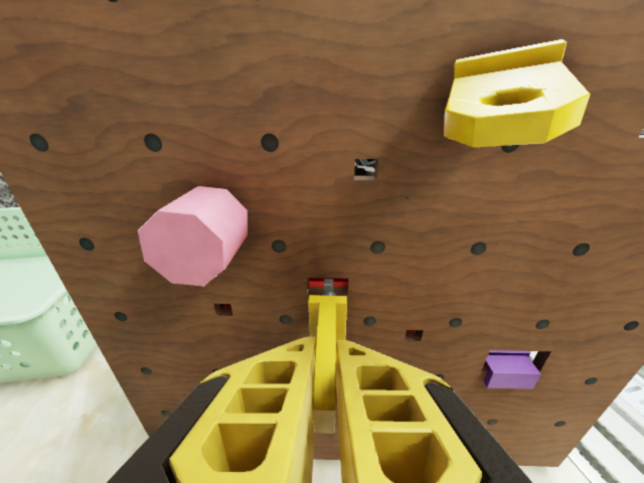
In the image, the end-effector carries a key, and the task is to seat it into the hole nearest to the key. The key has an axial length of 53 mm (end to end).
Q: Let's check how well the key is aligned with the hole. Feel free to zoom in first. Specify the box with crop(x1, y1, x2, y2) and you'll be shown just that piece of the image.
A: crop(230, 240, 420, 430)
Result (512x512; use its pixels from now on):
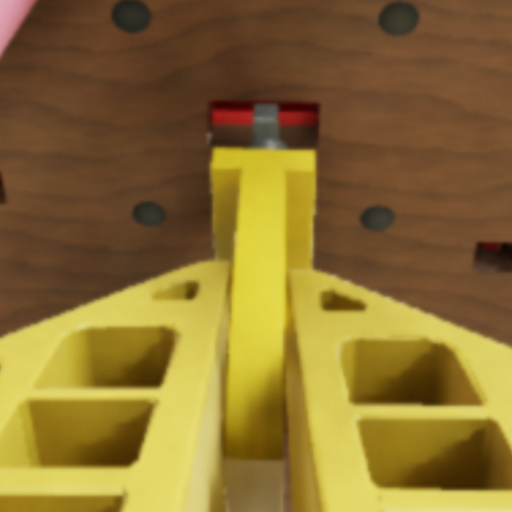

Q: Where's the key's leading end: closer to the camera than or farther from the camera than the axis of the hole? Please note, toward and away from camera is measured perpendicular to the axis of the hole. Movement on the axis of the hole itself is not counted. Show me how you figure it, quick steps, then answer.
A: Leading end at (266, 141), hole at (263, 124)
Gap along the axis ≈ 1.1 mm
Pushed straight in, it lands at (266, 137)
Its miss has a component of 13.3 px farther from the camera
Scale that way ≈ 4.88 px/mm
Offset = 13.3 / 4.88 = 2.7 mm
=> farther

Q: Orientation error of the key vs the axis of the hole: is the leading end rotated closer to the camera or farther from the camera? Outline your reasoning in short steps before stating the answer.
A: If it were straight, the key would be seen about 39° from end-on
It's seen about 41° from end-on
Its tail end leans 41 - 39 = 2° farther from the camera, so its leading end points closer to the camera
=> closer

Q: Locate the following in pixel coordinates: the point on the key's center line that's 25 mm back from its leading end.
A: (261, 267)

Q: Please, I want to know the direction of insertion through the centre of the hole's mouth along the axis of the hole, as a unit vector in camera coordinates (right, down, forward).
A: [0.03, -0.47, 0.88]

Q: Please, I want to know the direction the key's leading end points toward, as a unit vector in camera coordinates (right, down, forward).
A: [0.04, -0.51, 0.86]
